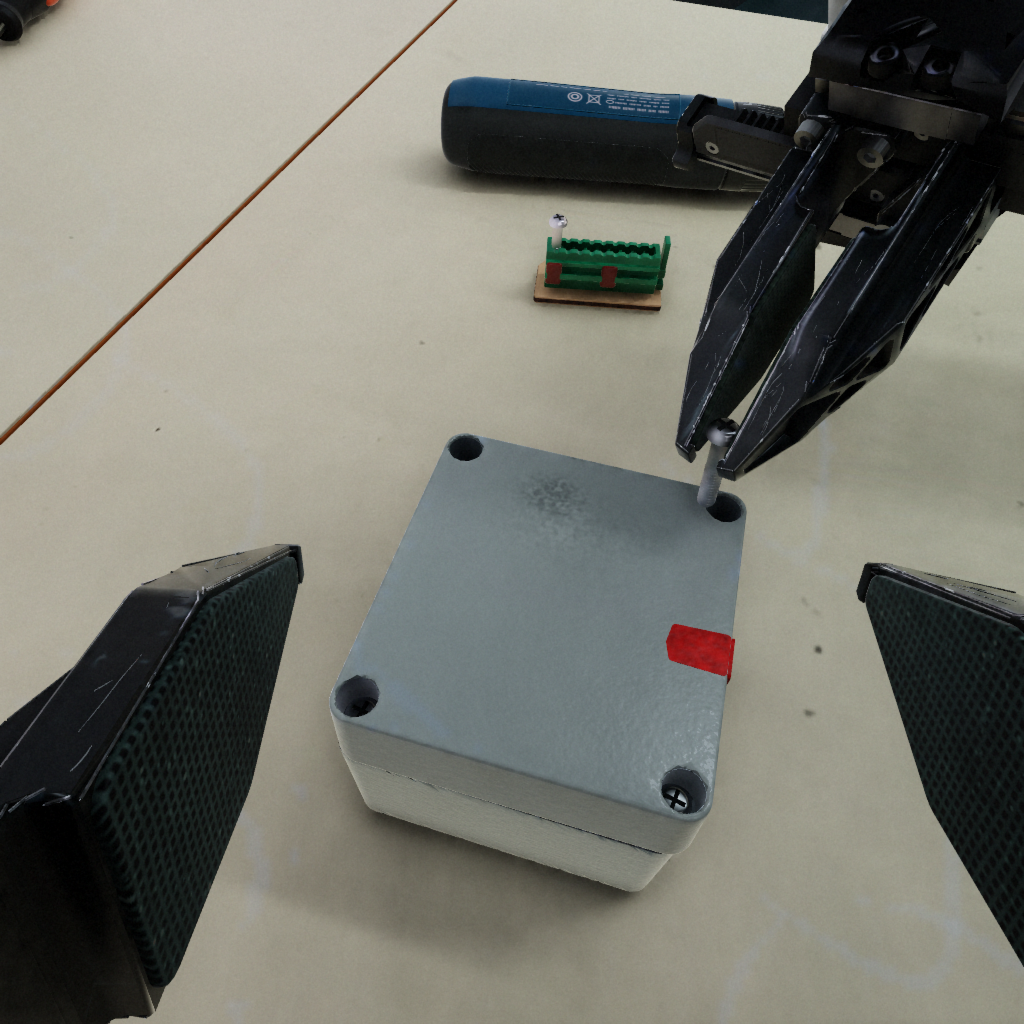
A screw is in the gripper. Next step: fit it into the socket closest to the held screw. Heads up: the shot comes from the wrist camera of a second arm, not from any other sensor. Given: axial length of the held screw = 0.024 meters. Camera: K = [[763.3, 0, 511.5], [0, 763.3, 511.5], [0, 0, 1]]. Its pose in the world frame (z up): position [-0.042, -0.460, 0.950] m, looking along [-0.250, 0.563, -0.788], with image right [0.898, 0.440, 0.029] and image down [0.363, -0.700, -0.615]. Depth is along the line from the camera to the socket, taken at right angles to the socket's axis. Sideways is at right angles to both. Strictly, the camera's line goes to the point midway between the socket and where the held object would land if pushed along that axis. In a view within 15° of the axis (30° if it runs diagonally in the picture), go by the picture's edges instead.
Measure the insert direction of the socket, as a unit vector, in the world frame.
[0.00, 0.00, -1.00]

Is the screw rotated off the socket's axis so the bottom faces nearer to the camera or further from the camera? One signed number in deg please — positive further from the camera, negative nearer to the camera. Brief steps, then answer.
Bottom at [705, 501]
20 mm back along its center line: [722, 438]
If it were straight, that would be at [727, 442]
The difference has a component of 1.5 px further from the camera
At about 3.37 px/mm, that's 1.5 / 3.37 = 0.4 mm
Its top leans asin(0.4 / 20) = 1° that way, so its bottom points nearer to the camera
Answer: -1

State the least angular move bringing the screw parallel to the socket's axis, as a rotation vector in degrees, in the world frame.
[1, 3, 0]

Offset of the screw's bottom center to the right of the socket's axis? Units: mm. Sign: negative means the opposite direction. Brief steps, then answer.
Bottom at [705, 501], socket at [724, 507]
Gap along the axis ≈ 2.4 mm
Pushed straight in, it lands at [703, 508]
Its miss has a component of 19.5 px to the left
Scale that way ≈ 4.43 px/mm
Offset = 19.5 / 4.43 = 4.4 mm
Answer: -4.4

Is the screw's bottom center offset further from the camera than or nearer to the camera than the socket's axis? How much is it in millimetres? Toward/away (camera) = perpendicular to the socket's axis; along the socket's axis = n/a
nearer, 2.5 mm

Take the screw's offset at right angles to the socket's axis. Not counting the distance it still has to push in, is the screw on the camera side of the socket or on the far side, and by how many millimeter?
On the camera side, 2.5 mm.

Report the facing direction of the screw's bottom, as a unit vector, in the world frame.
[0.06, -0.02, -1.00]

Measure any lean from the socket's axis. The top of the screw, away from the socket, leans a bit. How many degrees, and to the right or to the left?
3° to the left

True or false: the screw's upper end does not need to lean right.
false

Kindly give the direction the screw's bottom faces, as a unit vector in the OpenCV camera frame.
[0.02, 0.65, 0.76]
